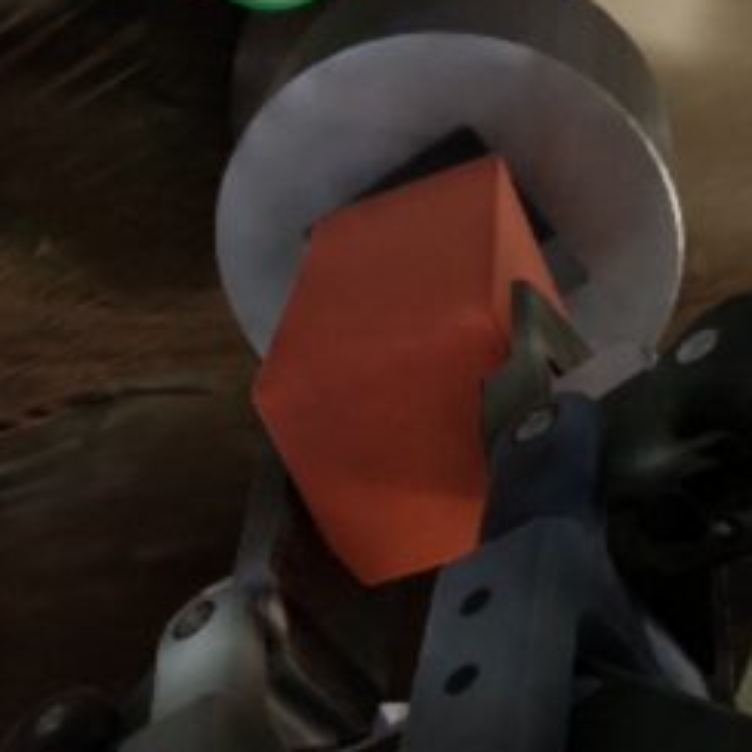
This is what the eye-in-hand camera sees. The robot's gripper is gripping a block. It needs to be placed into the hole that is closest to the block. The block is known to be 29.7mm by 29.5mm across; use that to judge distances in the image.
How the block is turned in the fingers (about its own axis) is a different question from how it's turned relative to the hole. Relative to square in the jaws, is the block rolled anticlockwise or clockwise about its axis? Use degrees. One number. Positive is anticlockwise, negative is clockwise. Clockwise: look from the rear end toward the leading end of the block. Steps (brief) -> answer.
Across its leading end, its midline runs from [352, 299] to [534, 236]
Square in the fingers, that would run from [364, 319] to [523, 215]
So it's rolled about 14° clockwise
Final answer: -14
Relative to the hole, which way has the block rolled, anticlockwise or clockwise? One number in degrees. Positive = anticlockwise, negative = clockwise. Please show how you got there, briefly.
Across its leading end, its midline runs from [352, 299] to [534, 236]
Matched to the hole, that would run from [365, 320] to [522, 214]
So it's rolled about 15° clockwise
Final answer: -15
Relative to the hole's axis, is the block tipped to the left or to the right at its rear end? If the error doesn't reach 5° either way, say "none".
none
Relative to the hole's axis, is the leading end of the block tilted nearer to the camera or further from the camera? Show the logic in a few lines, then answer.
If it were straight, the block would be seen about 28° from end-on
It's seen about 22° from end-on
Its rear end leans 28 - 22 = 6° nearer to the camera, so its leading end points further from the camera
Final answer: further
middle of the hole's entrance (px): [446, 256]
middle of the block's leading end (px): [442, 268]
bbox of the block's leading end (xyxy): [314, 148, 569, 380]
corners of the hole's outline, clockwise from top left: [299, 231], [466, 120], [593, 279], [427, 380]
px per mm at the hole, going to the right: 6.5
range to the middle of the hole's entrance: 23.1 cm
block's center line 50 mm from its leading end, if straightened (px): [404, 454]
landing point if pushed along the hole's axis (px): [445, 256]
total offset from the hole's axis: 0.1 mm
